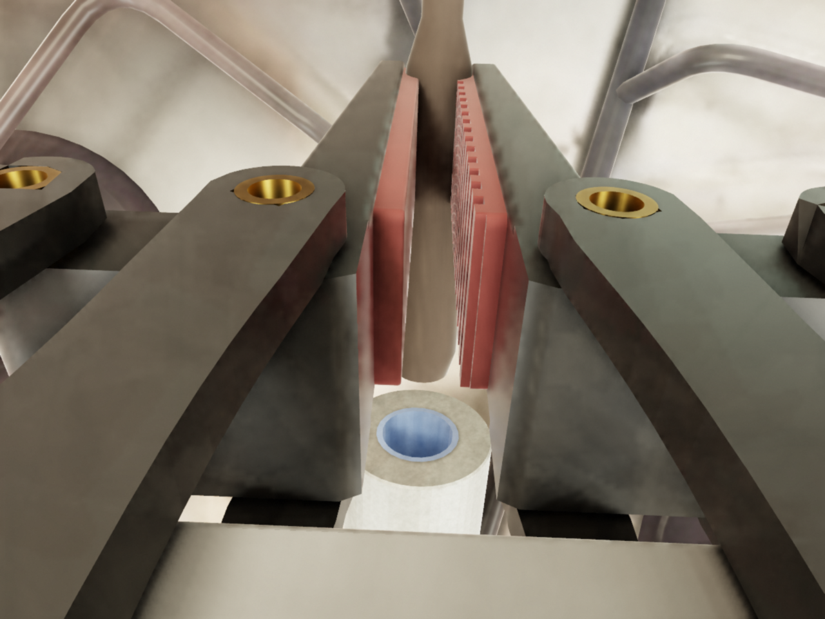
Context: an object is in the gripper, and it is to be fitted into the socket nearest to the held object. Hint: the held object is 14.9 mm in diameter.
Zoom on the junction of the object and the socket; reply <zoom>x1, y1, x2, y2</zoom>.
<zoom>240, 140, 670, 570</zoom>
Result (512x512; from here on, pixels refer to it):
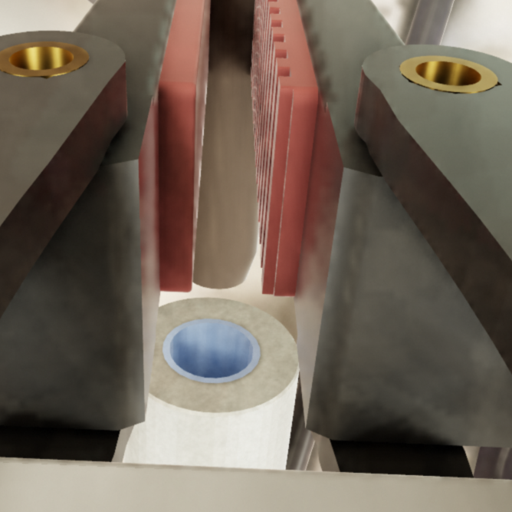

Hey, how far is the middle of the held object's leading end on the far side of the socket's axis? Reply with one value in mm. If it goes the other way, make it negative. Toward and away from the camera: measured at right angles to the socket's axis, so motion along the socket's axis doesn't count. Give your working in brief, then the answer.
Leading end at [216, 276], socket at [211, 349]
Gap along the axis ≈ 16.2 mm
Pushed straight in, it lands at [211, 342]
Its miss has a component of 6.4 px farther from the camera
Scale that way ≈ 3.24 px/mm
Offset = 6.4 / 3.24 = 2.0 mm
So: 2.0

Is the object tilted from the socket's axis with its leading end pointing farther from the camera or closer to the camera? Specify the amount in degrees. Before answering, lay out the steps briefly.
If it were straight, the object would be seen about 56° from end-on
It's seen about 58° from end-on
Its tail end leans 58 - 56 = 2° farther from the camera, so its leading end points closer to the camera
So: 2 deg closer
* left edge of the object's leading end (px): [184, 274]
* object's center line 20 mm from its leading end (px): [221, 181]
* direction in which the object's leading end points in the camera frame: [-0.04, 0.90, 0.44]
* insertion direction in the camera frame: [-0.05, 0.88, 0.48]
